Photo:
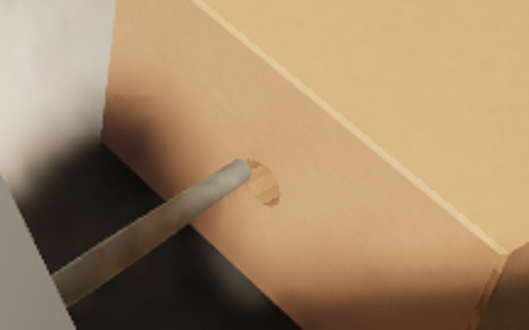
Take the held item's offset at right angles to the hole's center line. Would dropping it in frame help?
Yes
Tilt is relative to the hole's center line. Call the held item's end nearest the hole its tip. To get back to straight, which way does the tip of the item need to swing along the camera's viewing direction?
Toward the camera
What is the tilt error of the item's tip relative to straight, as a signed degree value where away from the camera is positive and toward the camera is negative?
+5°
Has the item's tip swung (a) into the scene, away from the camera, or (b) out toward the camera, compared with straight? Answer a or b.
a
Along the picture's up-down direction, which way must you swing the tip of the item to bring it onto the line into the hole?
Downward
